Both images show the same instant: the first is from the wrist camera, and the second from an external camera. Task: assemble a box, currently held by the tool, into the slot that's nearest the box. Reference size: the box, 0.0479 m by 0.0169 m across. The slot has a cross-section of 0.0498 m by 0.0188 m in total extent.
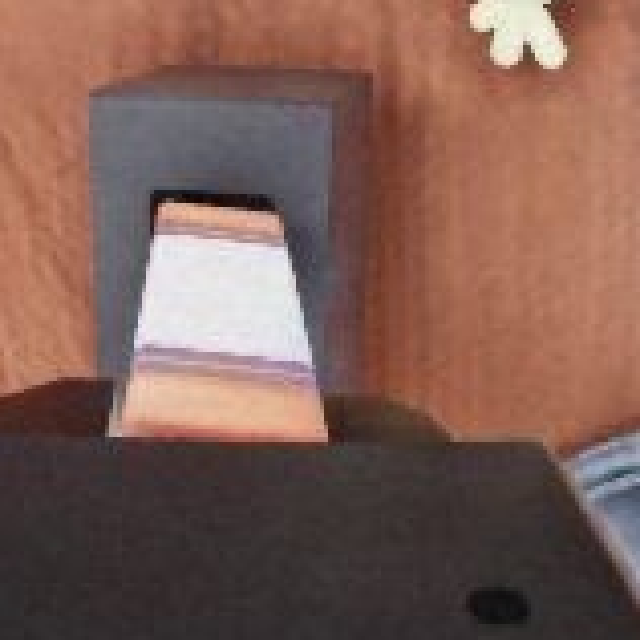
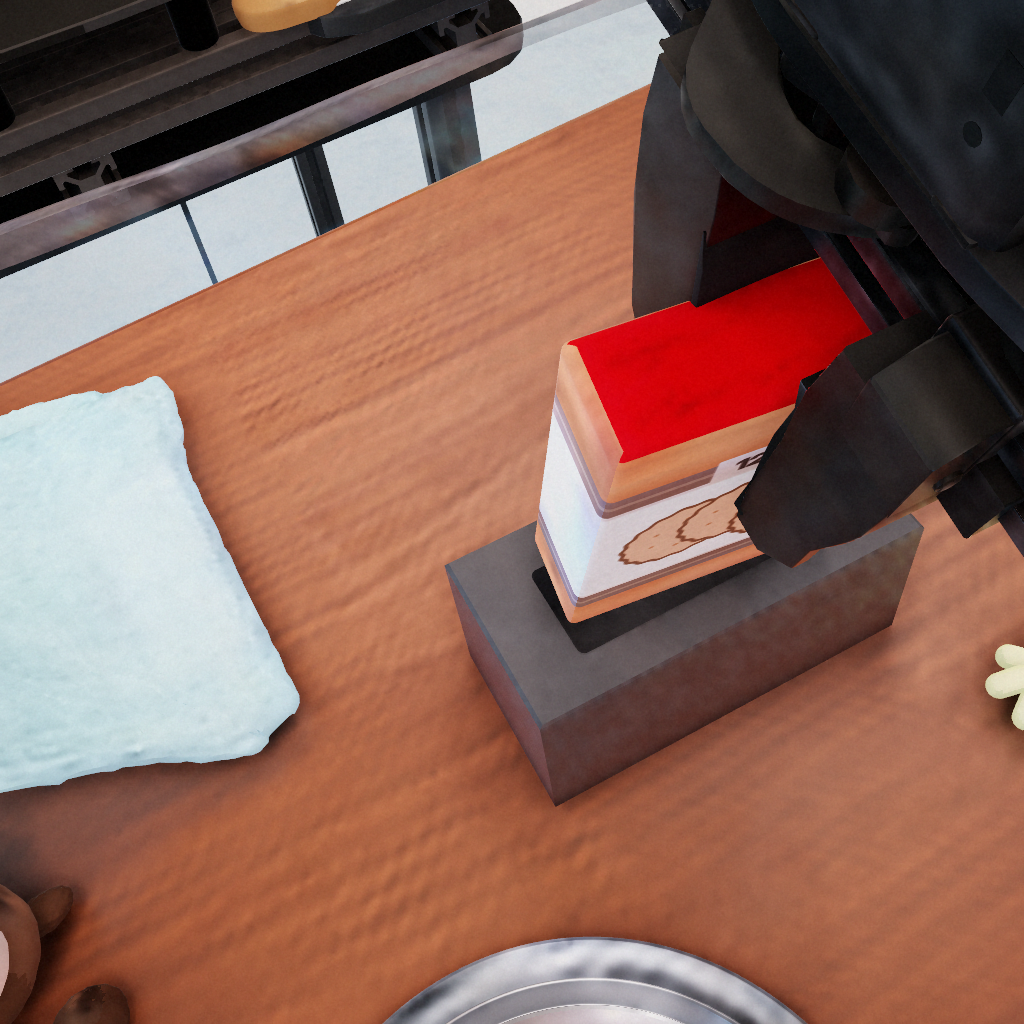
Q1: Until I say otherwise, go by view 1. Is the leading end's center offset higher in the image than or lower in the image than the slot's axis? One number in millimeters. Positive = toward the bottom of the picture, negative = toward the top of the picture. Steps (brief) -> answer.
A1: Leading end at (201, 363), slot at (211, 355)
Gap along the axis ≈ 4.1 mm
Pushed straight in, it lands at (209, 353)
Its miss has a component of 1.9 px toward the top of the picture
Scale that way ≈ 6.19 px/mm
Offset = 1.9 / 6.19 = 0.3 mm
=> -0.3
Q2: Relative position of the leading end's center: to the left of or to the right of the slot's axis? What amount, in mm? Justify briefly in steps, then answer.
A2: Leading end at (201, 363), slot at (211, 355)
Gap along the axis ≈ 4.1 mm
Pushed straight in, it lands at (209, 353)
Its miss has a component of 2.7 px left
Scale that way ≈ 6.46 px/mm
Offset = 2.7 / 6.46 = 0.4 mm
=> left, 0.4 mm
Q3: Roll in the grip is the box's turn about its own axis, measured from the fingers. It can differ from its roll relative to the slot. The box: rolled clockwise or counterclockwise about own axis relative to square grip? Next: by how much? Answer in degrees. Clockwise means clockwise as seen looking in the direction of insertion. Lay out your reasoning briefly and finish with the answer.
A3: Across its leading end, its midline runs from (143, 356) to (258, 369)
Square in the fingers, that would run from (143, 362) to (258, 363)
So it's rolled about 6° clockwise
=> clockwise, 6°
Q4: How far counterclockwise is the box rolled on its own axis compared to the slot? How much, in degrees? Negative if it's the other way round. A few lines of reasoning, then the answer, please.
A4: Across its leading end, its midline runs from (143, 356) to (258, 369)
Matched to the slot, that would run from (143, 363) to (258, 363)
So it's rolled about 7° clockwise
=> -7
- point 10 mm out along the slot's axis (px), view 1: (191, 380)
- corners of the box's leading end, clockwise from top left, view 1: (160, 198), (281, 211), (237, 509), (128, 498)
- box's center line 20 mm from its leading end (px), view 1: (199, 423)
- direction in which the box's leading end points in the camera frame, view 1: [0.05, -0.33, 0.94]
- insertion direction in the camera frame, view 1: [0.34, -0.31, 0.89]
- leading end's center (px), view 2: (679, 534)
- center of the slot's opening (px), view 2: (679, 550)
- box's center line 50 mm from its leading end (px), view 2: (740, 415)
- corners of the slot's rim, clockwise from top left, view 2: (528, 573), (768, 454), (830, 527), (580, 655)
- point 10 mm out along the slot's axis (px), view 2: (680, 518)
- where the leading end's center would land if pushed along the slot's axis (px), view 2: (679, 547)
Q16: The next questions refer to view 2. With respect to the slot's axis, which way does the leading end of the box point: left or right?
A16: left
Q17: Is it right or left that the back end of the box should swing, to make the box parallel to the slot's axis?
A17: left
